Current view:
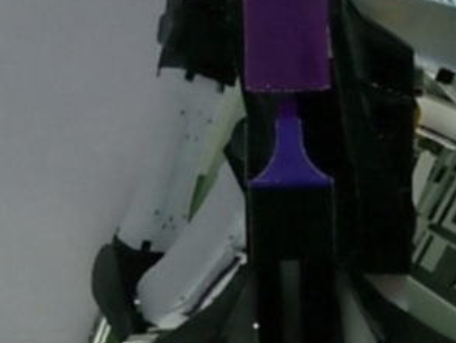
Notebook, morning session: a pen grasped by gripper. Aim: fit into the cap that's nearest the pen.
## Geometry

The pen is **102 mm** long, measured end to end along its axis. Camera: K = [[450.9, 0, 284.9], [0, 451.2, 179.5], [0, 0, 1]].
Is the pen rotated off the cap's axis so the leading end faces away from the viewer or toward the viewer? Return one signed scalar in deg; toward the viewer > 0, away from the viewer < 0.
-3.0
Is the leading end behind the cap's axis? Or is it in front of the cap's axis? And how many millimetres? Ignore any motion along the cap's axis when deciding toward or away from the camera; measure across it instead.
Can't tell exactly from this view: probably between 14.0 mm in front and 4.0 mm behind. A closer look or another angle would help.
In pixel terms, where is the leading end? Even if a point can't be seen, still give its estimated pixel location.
(287, 98)
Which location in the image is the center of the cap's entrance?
(287, 88)
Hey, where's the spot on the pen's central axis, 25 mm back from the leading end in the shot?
(290, 176)
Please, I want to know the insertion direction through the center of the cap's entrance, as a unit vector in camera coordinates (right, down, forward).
[-0.02, -1.00, -0.09]
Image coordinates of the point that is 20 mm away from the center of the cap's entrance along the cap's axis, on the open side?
(288, 150)
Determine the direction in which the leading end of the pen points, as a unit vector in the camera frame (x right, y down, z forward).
[-0.04, -1.00, -0.03]
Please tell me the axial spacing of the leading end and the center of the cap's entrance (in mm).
3.3
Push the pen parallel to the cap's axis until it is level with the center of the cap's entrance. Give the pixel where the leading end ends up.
(287, 88)
